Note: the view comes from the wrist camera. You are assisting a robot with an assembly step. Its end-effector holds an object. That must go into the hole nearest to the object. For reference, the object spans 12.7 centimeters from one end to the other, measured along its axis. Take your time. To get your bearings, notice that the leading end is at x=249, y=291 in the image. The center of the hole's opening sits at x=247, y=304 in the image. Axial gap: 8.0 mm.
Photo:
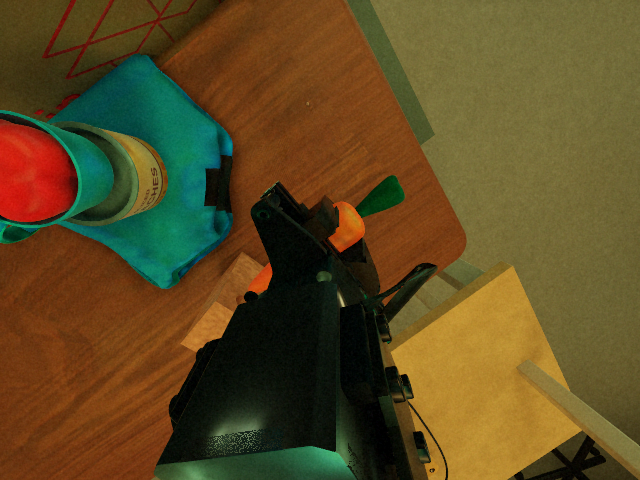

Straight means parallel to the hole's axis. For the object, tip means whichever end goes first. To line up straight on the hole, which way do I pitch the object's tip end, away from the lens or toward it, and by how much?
Toward the lens, 6°

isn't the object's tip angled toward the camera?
no

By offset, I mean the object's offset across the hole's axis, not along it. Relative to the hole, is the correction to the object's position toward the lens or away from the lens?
Toward the lens

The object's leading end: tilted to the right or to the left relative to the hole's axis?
left

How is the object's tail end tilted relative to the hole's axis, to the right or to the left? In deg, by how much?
right, 13 degrees

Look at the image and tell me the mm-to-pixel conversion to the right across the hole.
1.4

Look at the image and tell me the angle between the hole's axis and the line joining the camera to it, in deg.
62 degrees

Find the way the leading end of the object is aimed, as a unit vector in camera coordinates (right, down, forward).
[-0.80, 0.57, 0.20]

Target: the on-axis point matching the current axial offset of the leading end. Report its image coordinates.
x=254, y=296

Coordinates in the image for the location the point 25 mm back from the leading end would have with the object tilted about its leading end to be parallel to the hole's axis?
x=270, y=265

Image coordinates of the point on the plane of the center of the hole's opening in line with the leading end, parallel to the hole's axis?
x=242, y=299
